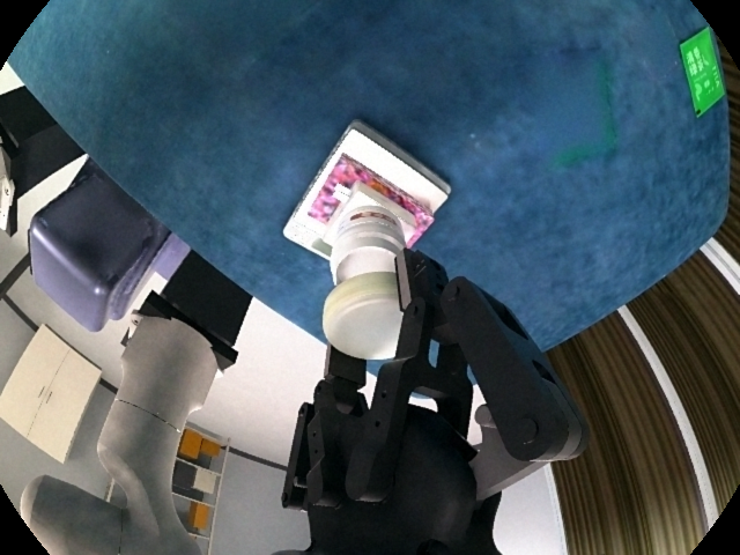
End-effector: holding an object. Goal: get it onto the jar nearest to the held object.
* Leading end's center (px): [377, 311]
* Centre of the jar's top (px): [369, 277]
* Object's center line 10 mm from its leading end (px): [379, 327]
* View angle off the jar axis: 40°
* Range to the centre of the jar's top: 17.2 cm
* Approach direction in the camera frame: [0.00, -0.65, 0.76]
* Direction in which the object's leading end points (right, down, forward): [-0.06, -0.68, 0.74]
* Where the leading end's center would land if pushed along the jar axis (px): [377, 274]
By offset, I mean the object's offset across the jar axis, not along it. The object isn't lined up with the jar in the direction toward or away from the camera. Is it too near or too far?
Too near
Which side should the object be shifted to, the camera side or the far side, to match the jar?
The far side, 2.1 mm.
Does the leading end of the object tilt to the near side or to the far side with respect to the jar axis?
Near side
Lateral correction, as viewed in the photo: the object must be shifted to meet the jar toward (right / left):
Left
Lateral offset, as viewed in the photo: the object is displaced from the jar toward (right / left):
Right
